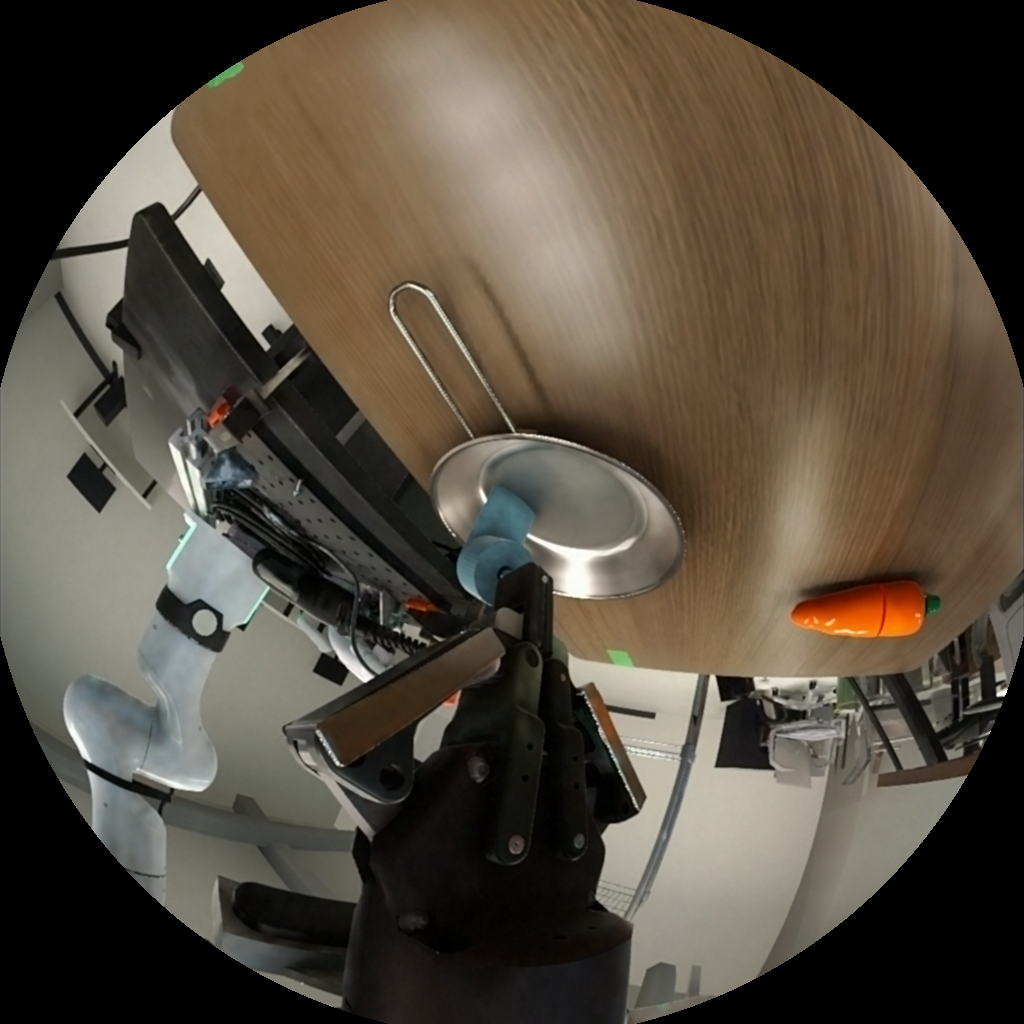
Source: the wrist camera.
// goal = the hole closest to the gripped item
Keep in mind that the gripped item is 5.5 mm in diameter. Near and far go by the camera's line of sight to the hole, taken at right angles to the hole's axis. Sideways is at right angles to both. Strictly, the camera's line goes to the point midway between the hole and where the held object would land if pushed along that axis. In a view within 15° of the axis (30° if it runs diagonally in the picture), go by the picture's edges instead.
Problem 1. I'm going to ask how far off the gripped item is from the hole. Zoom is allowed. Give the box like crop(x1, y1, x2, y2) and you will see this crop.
crop(450, 520, 550, 620)
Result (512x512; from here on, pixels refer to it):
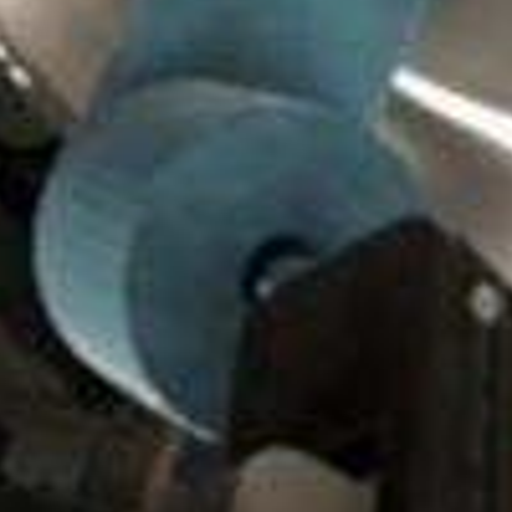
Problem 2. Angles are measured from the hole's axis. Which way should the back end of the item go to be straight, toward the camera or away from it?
Toward the camera, by 4°.
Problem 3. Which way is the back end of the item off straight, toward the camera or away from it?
Away from the camera, by 4°.
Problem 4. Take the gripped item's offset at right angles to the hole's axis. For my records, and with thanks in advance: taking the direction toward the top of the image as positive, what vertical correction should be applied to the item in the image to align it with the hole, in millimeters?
+1 mm
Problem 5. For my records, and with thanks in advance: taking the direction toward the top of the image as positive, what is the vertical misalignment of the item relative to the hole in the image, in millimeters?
-1 mm
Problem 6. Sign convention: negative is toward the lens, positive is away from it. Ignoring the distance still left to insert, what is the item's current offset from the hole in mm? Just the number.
-2
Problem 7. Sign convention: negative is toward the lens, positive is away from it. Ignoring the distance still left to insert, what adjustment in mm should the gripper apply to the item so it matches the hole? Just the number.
2
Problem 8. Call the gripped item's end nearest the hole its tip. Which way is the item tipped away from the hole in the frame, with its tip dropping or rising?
dropping
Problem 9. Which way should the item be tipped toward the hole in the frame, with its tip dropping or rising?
rising
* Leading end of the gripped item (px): (284, 289)
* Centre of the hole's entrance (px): (285, 280)
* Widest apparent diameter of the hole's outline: 96 px
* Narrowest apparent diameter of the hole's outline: 85 px
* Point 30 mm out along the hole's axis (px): (454, 352)
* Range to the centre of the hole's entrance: 16.9 cm
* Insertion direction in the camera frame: [-0.45, -0.03, 0.89]
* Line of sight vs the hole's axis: 28°
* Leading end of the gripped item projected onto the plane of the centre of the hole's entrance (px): (265, 280)
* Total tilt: 11°
